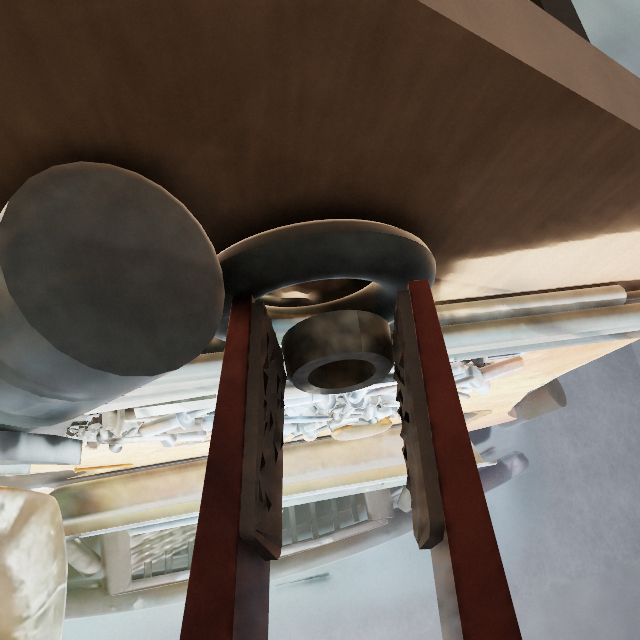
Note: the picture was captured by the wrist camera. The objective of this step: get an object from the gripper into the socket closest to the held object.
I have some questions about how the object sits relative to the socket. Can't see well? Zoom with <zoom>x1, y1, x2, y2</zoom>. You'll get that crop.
<zoom>150, 220, 490, 560</zoom>
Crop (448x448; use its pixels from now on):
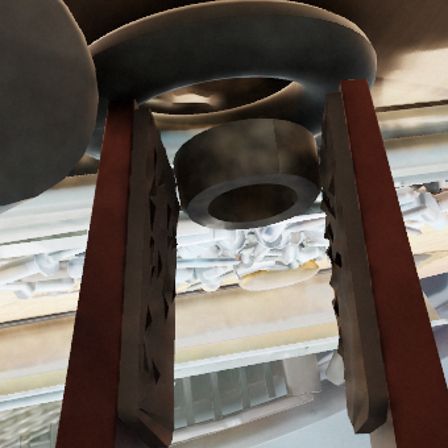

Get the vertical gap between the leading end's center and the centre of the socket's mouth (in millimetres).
5.1 mm

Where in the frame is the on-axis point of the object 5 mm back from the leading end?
(249, 184)

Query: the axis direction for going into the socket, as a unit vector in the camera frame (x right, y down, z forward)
[-0.16, -0.93, 0.33]

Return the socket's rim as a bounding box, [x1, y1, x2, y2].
[115, 80, 322, 159]

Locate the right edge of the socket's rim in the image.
(323, 107)

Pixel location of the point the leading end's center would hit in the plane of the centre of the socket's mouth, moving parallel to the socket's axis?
(239, 126)

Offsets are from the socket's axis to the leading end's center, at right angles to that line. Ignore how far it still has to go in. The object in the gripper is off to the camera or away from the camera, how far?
Away from the camera, 2.2 mm.

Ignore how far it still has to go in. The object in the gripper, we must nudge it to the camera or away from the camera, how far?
To the camera, 2.2 mm.

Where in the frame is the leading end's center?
(244, 156)

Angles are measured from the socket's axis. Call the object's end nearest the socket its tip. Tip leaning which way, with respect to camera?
Away from the camera.

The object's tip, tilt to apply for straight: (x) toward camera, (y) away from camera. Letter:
x

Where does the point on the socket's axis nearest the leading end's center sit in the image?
(225, 155)

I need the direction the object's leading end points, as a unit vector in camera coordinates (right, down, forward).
[-0.13, -0.86, 0.50]

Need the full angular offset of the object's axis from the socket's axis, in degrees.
10.9°
